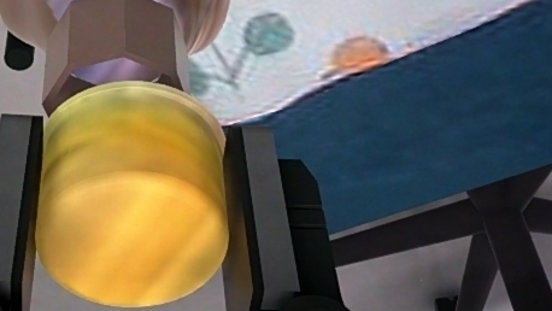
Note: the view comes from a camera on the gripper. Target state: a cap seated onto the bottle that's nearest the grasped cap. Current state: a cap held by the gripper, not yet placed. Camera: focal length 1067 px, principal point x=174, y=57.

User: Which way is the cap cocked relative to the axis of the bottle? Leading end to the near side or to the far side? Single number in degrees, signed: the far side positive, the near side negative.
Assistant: 1
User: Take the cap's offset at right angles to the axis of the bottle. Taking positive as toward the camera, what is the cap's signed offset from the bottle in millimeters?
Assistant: -1.9 mm
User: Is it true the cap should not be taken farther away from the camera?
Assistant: Yes
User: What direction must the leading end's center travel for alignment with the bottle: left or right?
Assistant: left
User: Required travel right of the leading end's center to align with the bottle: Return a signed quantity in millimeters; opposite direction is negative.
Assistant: -2.7
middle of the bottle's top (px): x=117, y=108
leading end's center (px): x=132, y=152
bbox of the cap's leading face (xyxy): [38, 79, 226, 217]
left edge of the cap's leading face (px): x=38, y=152
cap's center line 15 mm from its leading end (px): x=132, y=215
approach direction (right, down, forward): [-0.04, -0.63, 0.77]
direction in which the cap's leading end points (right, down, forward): [-0.03, -0.62, 0.79]
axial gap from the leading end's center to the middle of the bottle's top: 9.2 mm
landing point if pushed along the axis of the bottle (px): x=132, y=116
